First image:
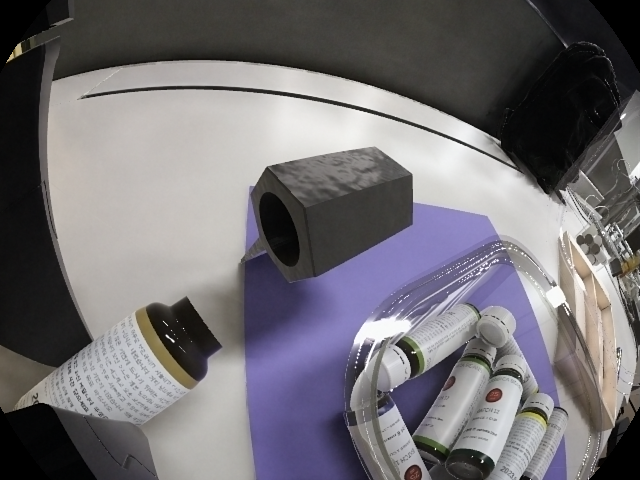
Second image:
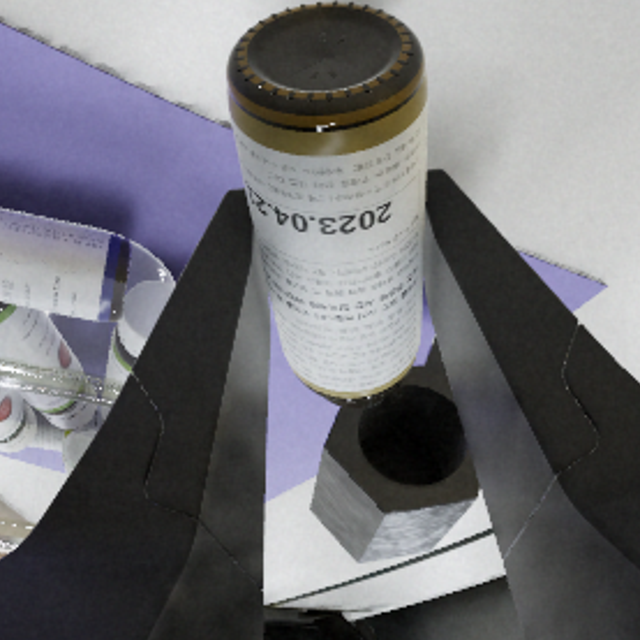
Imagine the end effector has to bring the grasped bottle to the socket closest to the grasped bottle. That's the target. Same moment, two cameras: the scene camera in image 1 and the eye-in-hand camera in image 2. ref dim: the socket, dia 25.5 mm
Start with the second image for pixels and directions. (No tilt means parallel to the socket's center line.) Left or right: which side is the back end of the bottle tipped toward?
Left

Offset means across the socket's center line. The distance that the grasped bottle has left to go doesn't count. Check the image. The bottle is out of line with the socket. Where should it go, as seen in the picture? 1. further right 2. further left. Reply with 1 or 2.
1

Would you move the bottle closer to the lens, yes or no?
No

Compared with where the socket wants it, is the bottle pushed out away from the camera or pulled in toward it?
Pulled in

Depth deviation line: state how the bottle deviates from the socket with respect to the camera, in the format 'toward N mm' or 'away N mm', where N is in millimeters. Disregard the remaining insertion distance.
toward 7.2 mm
